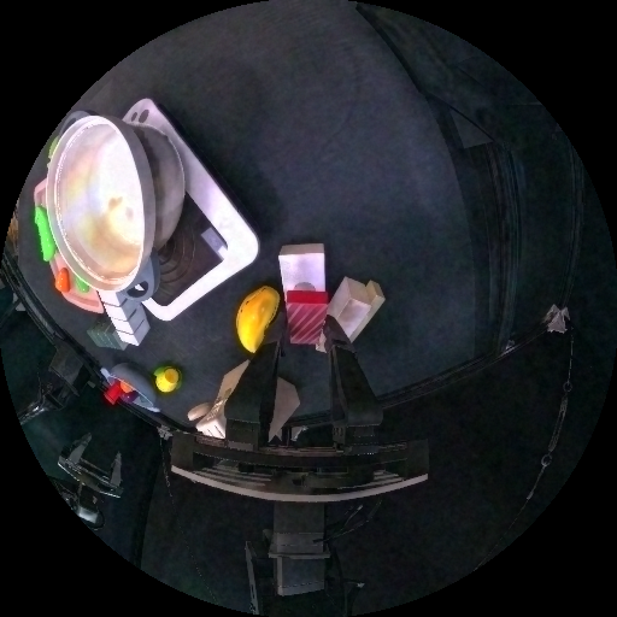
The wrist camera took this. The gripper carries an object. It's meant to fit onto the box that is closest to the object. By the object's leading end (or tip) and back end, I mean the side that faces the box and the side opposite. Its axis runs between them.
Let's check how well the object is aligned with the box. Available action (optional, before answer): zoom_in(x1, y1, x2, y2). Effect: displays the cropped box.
zoom_in(220, 240, 380, 400)
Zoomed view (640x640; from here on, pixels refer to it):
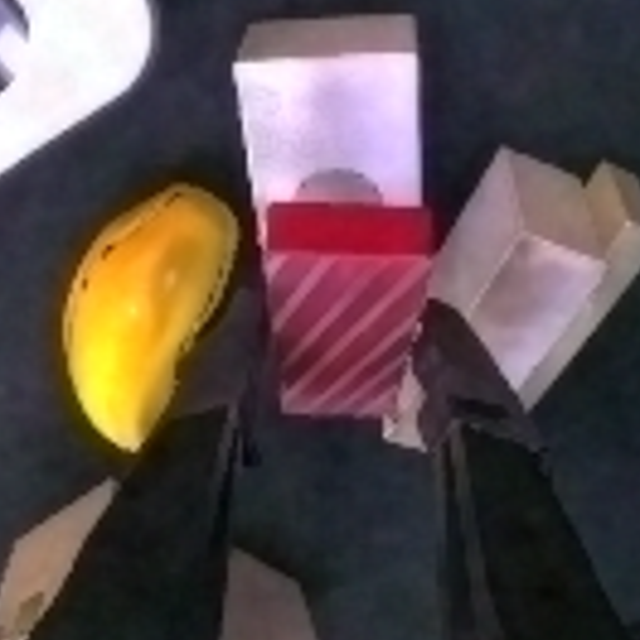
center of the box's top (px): (338, 209)
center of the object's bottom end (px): (343, 308)
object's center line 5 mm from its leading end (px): (342, 332)
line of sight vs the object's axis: 65°
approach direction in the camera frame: [0.03, -0.63, 0.78]
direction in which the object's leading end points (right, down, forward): [0.02, -0.89, 0.46]
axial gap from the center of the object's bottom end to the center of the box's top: 29 mm
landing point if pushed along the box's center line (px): (348, 219)
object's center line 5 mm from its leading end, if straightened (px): (342, 325)
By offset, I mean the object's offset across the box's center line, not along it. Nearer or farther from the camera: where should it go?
nearer
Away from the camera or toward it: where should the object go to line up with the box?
Toward it
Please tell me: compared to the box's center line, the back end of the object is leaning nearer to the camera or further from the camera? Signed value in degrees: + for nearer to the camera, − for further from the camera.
-24
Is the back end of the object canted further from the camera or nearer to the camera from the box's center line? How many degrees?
further, 24°
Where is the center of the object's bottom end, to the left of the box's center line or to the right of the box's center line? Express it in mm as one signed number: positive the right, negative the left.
+2
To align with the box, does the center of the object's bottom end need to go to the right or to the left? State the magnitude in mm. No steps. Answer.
left, 2 mm
